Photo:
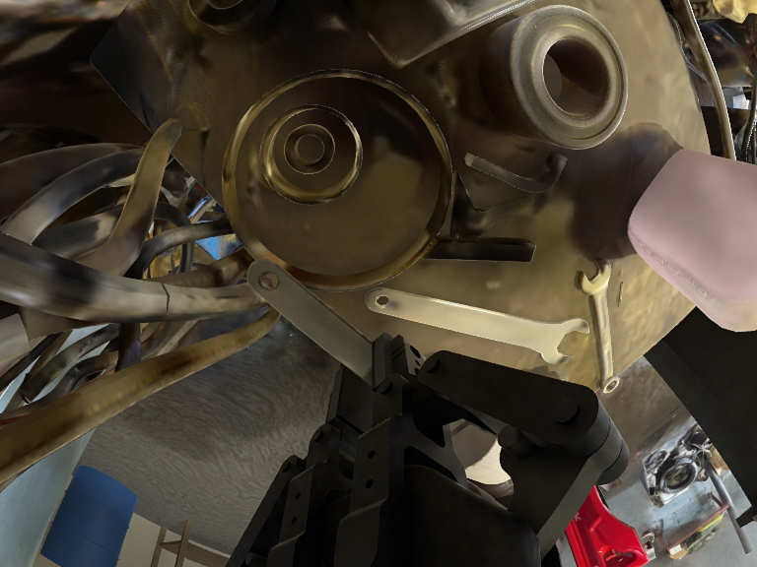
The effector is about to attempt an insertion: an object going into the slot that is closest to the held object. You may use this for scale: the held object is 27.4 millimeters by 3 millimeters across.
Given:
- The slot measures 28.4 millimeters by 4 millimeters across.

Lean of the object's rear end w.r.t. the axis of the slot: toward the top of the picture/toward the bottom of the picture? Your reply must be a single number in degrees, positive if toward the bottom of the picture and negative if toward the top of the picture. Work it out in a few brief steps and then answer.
Leading end at (458, 428)
50 mm back along its center line: (397, 384)
If it were straight, that would be at (392, 392)
The difference has a component of 9.9 px toward the top of the picture
At about 2.12 px/mm, that's 9.9 / 2.12 = 4.7 mm
Its rear end leans asin(4.7 / 50) = 5° that way, so its leading end points toward the bottom of the picture
So: -5
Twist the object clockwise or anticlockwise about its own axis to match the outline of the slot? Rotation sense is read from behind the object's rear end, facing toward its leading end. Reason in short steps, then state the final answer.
Across its leading end, its midline runs from (445, 438) to (471, 417)
Matched to the slot, that would run from (444, 436) to (471, 419)
So it's rolled about 9° anticlockwise
So: Clockwise
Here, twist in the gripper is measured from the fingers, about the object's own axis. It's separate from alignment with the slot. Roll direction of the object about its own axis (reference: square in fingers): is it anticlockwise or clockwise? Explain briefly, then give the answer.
Across its leading end, its midline runs from (445, 438) to (471, 417)
Square in the fingers, that would run from (444, 436) to (471, 418)
So it's rolled about 7° anticlockwise
So: Anticlockwise
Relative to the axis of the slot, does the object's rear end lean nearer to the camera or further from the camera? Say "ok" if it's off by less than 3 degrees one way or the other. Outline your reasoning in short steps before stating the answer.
Leading end at (458, 428)
50 mm back along its center line: (397, 384)
If it were straight, that would be at (392, 392)
The difference has a component of 0.0 px further from the camera
At about 1.18 px/mm, that's 0.0 / 1.18 = 0.0 mm
Its rear end leans asin(0.0 / 50) = 0° that way
So: ok
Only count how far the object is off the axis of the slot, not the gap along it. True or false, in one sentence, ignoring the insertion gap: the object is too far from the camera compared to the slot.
False, it is not too far from the camera.
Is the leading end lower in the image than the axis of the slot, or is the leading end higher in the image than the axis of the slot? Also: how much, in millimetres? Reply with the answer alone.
2.0 mm lower
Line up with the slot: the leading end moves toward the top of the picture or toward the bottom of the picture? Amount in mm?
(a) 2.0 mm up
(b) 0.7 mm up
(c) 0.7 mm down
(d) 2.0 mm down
a
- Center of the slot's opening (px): (462, 426)
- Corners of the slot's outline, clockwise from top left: (443, 436), (480, 409), (482, 415), (444, 441)
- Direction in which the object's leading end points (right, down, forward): [0.69, 0.64, 0.34]
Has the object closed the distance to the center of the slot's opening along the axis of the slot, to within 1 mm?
No
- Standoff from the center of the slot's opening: 6.7 mm
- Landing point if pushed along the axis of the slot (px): (465, 431)
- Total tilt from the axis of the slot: 5 degrees
